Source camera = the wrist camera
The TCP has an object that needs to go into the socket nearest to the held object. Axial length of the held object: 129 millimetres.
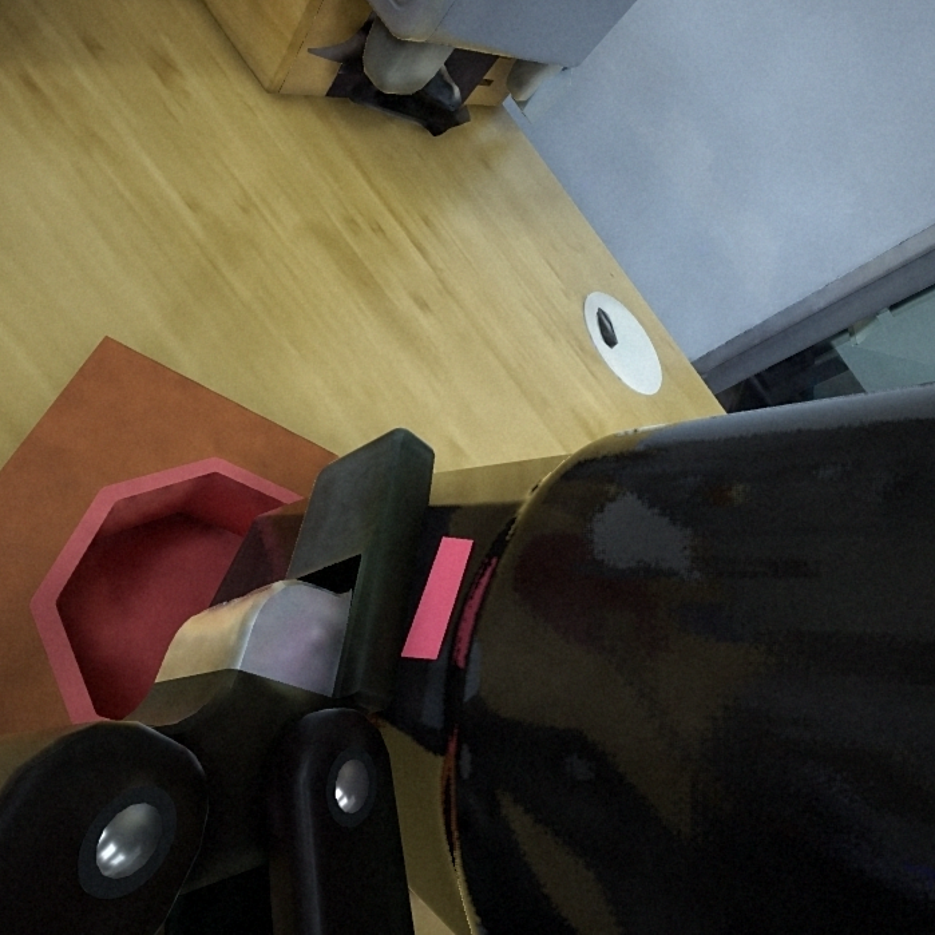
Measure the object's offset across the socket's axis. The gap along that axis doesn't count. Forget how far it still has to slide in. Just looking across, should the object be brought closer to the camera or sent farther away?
closer
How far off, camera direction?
15.2 mm too far from the camera.
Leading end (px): (322, 603)
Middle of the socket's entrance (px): (214, 594)
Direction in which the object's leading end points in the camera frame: [-0.69, 0.08, 0.72]
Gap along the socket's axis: 16.0 mm
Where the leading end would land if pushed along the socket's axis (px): (294, 615)
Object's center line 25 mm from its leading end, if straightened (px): (377, 578)
